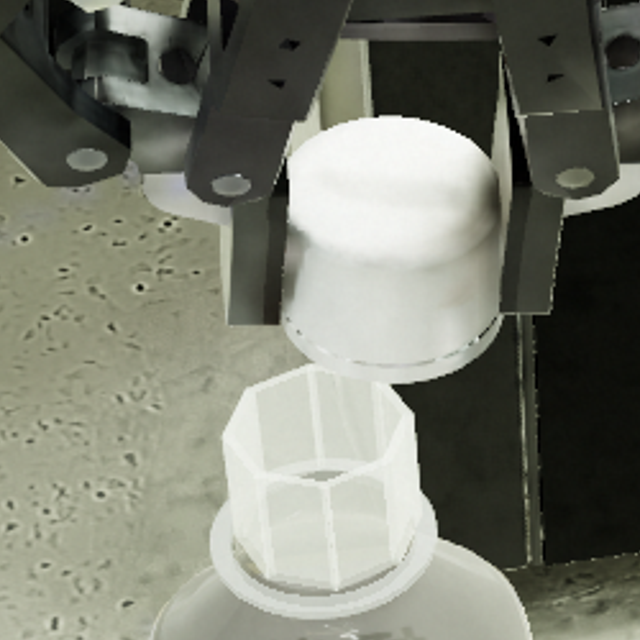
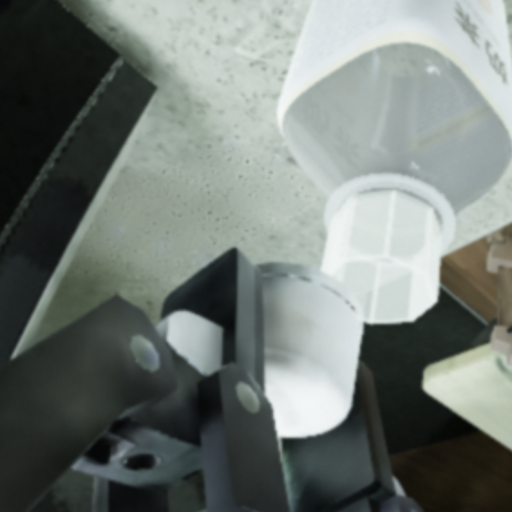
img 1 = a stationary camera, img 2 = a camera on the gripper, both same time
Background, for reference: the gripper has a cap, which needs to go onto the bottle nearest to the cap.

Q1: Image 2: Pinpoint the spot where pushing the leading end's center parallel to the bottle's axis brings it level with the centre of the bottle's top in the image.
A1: (299, 280)
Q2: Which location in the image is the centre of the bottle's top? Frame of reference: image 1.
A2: (318, 424)
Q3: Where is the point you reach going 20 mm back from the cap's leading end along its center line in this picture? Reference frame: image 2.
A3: (272, 390)
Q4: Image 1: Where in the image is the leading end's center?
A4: (391, 307)
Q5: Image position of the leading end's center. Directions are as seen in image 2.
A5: (291, 312)
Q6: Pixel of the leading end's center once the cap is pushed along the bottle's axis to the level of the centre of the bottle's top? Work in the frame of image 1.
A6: (394, 355)
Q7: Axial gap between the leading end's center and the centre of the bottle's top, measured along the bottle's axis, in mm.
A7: 8.7 mm
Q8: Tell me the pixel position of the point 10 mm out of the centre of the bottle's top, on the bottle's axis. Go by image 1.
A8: (313, 369)
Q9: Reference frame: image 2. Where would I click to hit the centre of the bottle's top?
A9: (378, 291)
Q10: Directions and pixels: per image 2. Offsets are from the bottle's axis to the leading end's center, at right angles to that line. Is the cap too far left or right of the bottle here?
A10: left
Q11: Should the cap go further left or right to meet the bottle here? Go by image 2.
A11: right
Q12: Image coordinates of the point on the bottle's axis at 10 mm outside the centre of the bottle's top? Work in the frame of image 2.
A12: (372, 329)
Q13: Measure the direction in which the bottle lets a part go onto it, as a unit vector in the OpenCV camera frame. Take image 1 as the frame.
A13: [0.05, 0.74, 0.67]
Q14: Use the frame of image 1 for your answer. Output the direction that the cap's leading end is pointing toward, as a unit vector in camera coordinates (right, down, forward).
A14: [-0.01, 0.72, 0.70]
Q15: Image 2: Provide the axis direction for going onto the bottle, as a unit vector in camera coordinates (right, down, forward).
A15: [0.15, -0.68, 0.72]
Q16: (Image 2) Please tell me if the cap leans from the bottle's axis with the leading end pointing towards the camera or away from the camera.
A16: away
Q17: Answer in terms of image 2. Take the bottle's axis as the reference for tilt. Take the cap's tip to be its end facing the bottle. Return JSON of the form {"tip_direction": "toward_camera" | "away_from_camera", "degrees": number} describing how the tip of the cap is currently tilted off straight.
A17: {"tip_direction": "away_from_camera", "degrees": 4}
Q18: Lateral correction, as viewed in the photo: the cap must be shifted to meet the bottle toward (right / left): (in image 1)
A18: Left
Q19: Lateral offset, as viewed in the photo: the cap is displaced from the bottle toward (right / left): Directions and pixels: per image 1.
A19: Right
